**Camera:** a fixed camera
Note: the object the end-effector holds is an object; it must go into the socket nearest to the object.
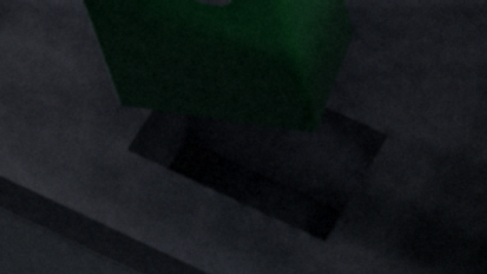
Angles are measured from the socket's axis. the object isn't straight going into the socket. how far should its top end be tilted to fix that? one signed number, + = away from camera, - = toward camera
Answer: -2.7°

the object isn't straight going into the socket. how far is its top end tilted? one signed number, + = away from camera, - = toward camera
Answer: +2.7°

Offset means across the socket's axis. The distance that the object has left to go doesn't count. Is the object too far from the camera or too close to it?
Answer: Too far from the camera, by 1 mm.

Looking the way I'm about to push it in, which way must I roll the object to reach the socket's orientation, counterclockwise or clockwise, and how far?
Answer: Clockwise, 8.7°.

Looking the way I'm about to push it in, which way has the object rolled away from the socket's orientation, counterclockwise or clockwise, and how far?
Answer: Counterclockwise, 8.7°.

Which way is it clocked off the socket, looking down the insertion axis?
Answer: Counterclockwise

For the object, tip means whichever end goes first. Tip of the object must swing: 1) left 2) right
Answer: 1

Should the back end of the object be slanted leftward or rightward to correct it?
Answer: It should be slanted rightward.

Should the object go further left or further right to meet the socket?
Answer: right

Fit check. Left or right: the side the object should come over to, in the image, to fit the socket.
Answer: Right

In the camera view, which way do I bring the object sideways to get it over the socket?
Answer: To the right
